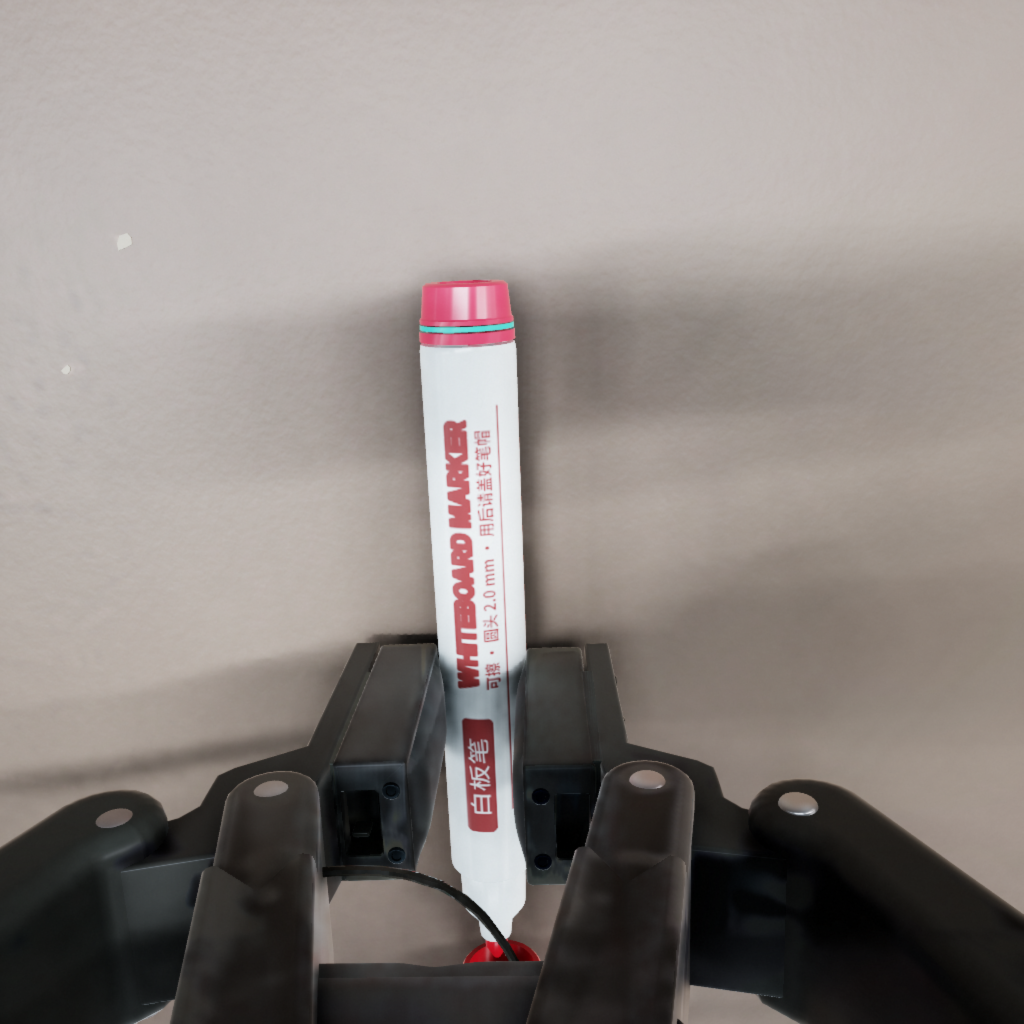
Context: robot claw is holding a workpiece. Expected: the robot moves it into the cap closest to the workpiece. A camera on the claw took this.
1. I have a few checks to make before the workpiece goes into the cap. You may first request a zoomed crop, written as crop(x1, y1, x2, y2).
crop(420, 794, 650, 1024)
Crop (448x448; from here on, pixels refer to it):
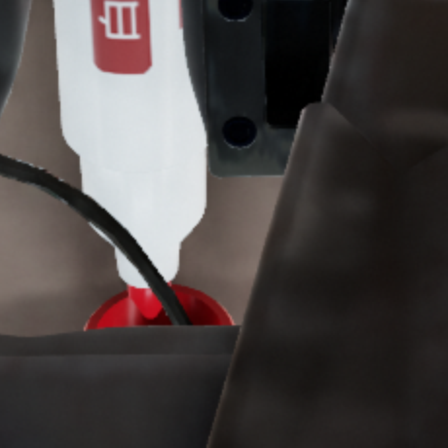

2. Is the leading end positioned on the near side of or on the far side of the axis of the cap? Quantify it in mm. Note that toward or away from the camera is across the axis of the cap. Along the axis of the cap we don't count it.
1.8 mm to the far side

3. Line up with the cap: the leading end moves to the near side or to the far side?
near side

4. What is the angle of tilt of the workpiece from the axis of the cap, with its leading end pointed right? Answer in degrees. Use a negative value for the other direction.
1

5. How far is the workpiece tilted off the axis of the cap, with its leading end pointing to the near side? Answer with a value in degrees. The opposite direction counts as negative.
-2

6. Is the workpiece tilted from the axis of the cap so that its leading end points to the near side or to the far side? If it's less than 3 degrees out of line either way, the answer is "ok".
ok

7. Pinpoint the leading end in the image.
[150, 312]

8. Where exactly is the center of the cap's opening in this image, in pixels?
[159, 335]

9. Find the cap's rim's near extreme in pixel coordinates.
[161, 383]

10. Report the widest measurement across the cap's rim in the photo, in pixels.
128

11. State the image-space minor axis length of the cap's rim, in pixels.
92

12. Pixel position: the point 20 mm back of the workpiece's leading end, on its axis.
[142, 156]

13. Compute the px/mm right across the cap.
9.3

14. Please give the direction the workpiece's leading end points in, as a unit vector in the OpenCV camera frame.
[0.04, 0.96, 0.28]

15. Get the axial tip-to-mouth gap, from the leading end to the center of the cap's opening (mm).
1.4

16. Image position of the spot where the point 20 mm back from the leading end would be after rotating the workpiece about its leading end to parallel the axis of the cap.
[144, 152]

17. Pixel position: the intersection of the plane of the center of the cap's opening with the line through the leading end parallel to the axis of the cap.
[150, 323]
